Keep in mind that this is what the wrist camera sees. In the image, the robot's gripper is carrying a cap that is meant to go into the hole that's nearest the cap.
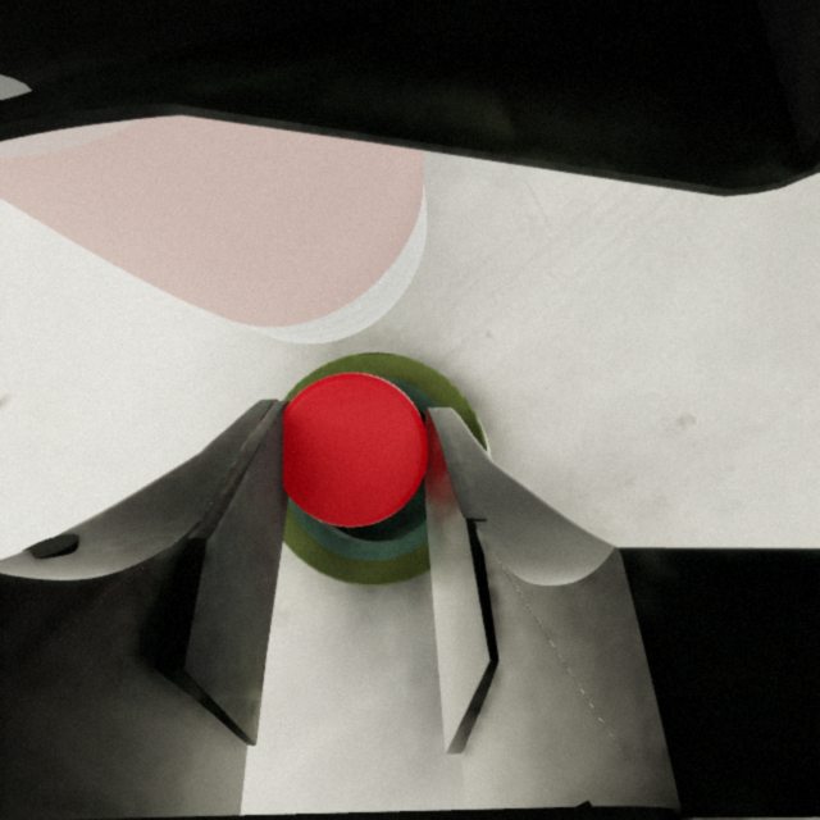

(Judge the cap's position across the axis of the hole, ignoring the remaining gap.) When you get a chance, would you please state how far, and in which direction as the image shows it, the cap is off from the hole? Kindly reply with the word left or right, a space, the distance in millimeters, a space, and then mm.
left 1.3 mm
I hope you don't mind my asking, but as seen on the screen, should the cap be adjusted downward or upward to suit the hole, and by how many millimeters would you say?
Downward, 4.2 mm
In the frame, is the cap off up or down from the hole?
up
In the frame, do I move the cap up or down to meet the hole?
down
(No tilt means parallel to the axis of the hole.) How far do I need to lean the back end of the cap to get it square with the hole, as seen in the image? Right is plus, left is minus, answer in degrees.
-10°
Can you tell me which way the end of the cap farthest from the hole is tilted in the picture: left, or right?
Right
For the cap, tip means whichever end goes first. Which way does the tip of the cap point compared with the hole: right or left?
Left
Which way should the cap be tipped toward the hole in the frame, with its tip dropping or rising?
dropping
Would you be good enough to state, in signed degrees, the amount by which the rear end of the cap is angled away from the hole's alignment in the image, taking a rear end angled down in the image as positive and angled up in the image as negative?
+8°
